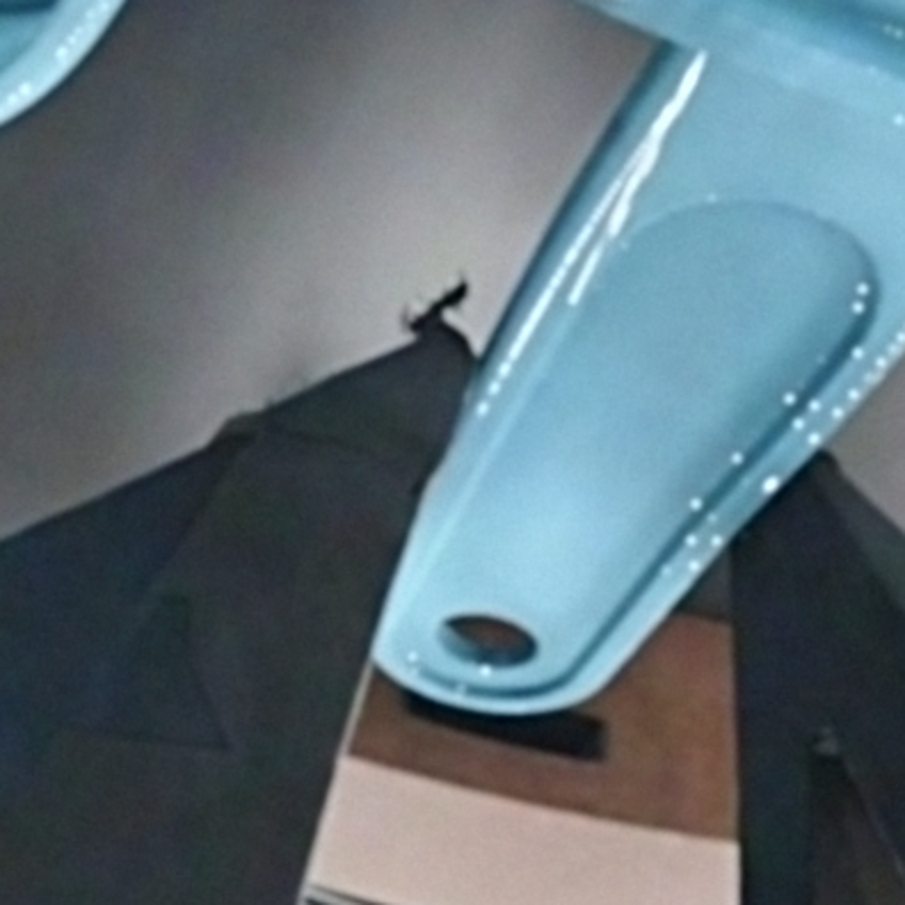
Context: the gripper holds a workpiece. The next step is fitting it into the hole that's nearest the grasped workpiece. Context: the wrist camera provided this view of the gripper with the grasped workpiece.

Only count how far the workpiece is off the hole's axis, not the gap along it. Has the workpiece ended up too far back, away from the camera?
No

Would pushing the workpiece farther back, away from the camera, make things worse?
No

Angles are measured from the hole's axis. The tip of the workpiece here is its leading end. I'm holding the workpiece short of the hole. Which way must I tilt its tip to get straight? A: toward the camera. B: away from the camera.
A

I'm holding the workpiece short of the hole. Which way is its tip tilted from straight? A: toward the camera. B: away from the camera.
B

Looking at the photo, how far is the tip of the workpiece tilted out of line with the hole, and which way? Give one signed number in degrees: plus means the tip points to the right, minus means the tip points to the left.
-6°

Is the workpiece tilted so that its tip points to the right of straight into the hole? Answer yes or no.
no

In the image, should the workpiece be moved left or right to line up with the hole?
Right

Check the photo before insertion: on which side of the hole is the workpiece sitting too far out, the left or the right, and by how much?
The left, 8.7 mm

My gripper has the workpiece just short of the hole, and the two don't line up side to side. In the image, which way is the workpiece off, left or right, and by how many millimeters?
Left, 8.7 mm
